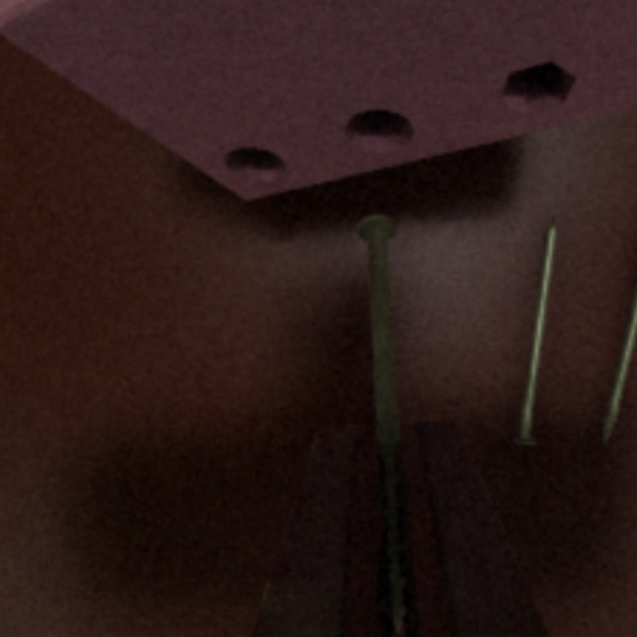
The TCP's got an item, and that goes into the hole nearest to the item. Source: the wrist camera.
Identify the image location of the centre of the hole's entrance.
[379, 132]
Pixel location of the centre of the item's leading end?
[376, 226]
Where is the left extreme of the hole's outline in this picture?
[344, 130]
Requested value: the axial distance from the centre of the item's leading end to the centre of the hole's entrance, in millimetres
12.3
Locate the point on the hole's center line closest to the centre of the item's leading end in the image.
[377, 214]
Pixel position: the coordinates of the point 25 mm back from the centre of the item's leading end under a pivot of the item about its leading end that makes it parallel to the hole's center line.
[372, 388]
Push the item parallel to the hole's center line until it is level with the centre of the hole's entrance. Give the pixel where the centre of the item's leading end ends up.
[379, 147]
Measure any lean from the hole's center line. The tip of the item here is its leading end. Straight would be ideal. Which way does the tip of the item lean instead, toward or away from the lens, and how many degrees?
Away from the lens, 10°
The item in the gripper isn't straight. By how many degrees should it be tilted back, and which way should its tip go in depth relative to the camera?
10°, tip toward the camera
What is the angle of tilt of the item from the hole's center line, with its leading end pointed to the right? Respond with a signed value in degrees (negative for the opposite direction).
-4
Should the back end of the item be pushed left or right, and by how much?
Left, 4°
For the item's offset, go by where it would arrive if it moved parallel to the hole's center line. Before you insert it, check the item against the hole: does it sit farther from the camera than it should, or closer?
Farther
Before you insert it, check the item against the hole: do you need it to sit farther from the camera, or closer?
Closer
